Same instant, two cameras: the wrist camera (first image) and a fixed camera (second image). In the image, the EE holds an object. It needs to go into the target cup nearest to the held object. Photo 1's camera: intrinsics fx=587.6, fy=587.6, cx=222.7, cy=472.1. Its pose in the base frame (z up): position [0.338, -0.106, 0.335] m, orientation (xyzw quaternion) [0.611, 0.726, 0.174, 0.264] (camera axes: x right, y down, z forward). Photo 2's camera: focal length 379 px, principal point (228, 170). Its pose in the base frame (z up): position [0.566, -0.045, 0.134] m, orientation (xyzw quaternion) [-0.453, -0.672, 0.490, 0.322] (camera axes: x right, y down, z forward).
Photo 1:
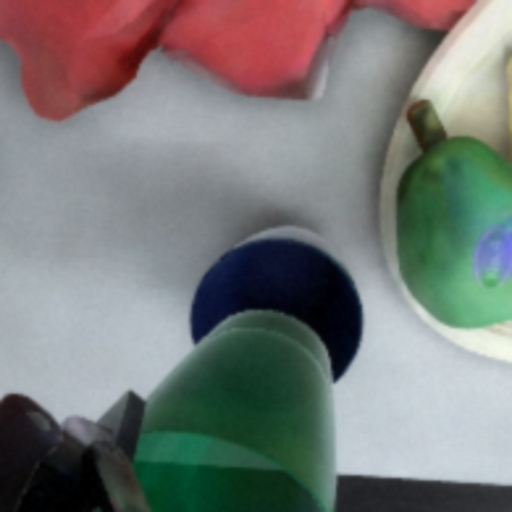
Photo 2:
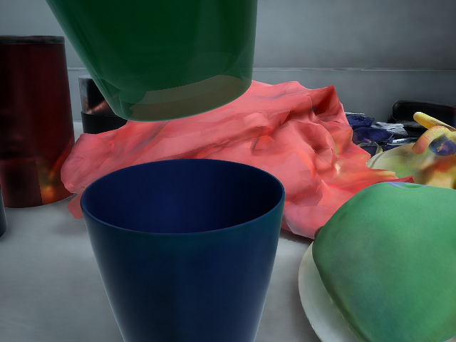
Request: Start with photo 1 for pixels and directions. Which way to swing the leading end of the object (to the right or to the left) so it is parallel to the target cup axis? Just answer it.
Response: left
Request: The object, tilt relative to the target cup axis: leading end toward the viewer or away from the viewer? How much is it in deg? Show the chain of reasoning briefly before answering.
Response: If it were straight, the object would be seen about 26° from end-on
It's seen about 40° from end-on
Its rear end leans 40 - 26 = 14° away from the viewer, so its leading end points toward the viewer
Answer: toward, 14°
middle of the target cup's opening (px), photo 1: (274, 328)
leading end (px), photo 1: (267, 363)
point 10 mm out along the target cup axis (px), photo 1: (272, 336)
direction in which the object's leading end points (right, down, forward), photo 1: [0.26, -0.73, 0.63]
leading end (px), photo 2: (183, 94)
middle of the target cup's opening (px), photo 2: (185, 189)
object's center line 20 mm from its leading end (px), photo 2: (169, 38)
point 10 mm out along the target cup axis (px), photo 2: (184, 165)
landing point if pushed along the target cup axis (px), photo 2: (187, 189)
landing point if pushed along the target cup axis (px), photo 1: (276, 328)
